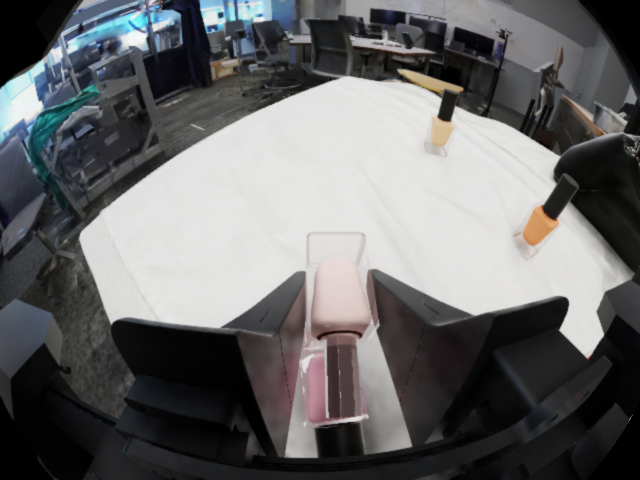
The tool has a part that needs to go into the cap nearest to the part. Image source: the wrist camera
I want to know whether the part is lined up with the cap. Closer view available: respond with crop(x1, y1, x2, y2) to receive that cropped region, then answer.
crop(260, 310, 400, 450)
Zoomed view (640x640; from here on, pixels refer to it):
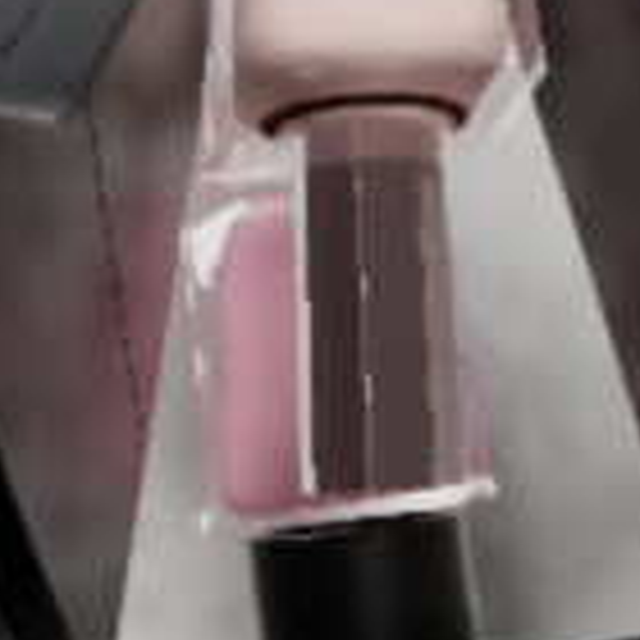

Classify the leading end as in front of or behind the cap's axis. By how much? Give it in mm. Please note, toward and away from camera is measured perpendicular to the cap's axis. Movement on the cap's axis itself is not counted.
Can't tell exactly from this view: probably between 10.0 mm in front and 14.0 mm behind. A closer look or another angle would help.

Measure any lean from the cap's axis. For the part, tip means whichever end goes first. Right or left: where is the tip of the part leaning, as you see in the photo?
left

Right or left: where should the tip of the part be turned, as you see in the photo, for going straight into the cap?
right

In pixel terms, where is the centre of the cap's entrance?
x=354, y=524

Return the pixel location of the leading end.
x=382, y=490

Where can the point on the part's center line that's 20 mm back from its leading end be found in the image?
x=372, y=258

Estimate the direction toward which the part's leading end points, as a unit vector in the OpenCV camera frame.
[0.02, 0.77, -0.63]

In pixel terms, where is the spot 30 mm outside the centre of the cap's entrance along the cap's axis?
x=309, y=180

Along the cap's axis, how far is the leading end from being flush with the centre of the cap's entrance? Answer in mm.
2.5 mm
